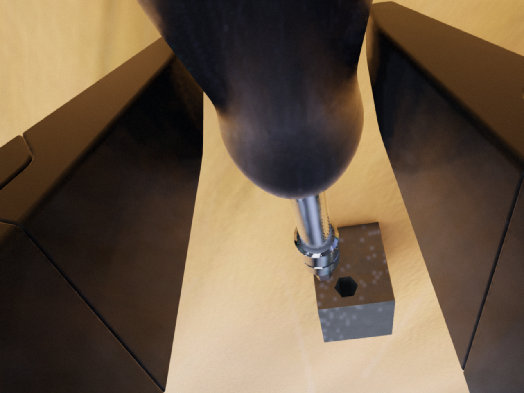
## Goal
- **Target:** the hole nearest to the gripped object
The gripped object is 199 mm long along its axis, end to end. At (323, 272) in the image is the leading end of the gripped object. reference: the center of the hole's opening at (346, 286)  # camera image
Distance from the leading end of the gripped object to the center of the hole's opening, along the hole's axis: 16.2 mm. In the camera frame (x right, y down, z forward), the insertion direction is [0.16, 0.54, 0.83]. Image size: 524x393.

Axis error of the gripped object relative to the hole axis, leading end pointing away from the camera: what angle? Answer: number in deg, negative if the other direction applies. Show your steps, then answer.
Leading end at (323, 272)
50 mm back along its center line: (315, 232)
If it were straight, that would be at (312, 200)
The difference has a component of 29.7 px closer to the camera
At about 2.97 px/mm, that's 29.7 / 2.97 = 10.0 mm
Its back end leans asin(10.0 / 50) = 12° that way, so its leading end points farther from the camera
=> 12
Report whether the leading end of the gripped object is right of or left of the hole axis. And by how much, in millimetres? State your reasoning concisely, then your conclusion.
Leading end at (323, 272), hole at (346, 286)
Gap along the axis ≈ 16.2 mm
Pushed straight in, it lands at (326, 290)
Its miss has a component of 19.8 px left
Scale that way ≈ 2.57 px/mm
Offset = 19.8 / 2.57 = 7.7 mm
=> 7.7 mm left
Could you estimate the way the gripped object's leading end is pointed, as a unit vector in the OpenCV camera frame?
[0.15, 0.36, 0.92]
